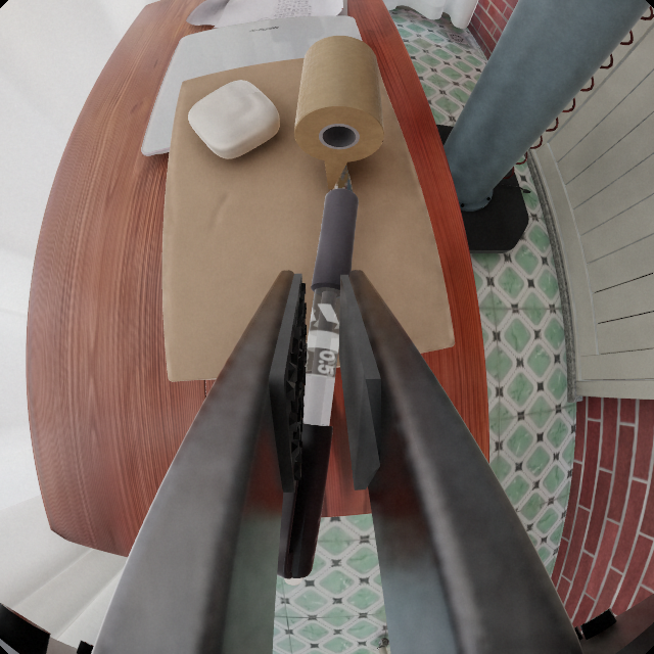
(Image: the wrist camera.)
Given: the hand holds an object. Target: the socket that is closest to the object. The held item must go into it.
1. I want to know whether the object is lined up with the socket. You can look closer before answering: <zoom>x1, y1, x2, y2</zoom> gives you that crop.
<zoom>240, 70, 420, 250</zoom>
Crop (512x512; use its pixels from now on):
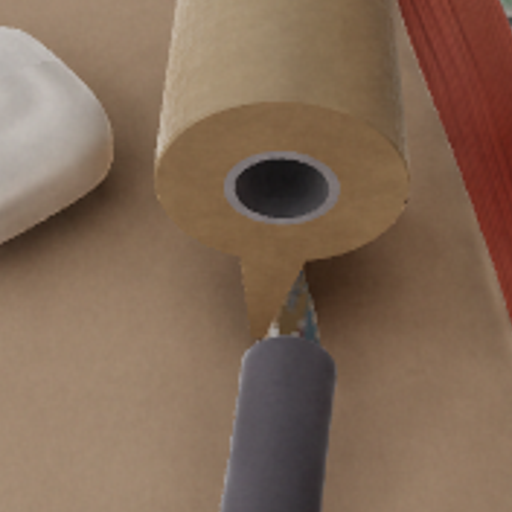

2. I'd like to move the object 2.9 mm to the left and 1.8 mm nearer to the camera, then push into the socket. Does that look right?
Not yet. Swing the object's rear end 5.0 deg to the right and 6.6 deg further from the camera, pivoting on its leading end. Then make that move, and slide it straight in.

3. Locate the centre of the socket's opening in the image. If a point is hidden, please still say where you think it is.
(281, 189)

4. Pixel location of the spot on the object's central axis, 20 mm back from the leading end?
(287, 385)

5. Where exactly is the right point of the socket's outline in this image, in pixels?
(329, 190)

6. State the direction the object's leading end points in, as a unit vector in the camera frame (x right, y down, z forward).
[0.12, -0.96, 0.24]

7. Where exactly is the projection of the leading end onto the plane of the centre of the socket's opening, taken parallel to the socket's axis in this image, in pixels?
(302, 198)
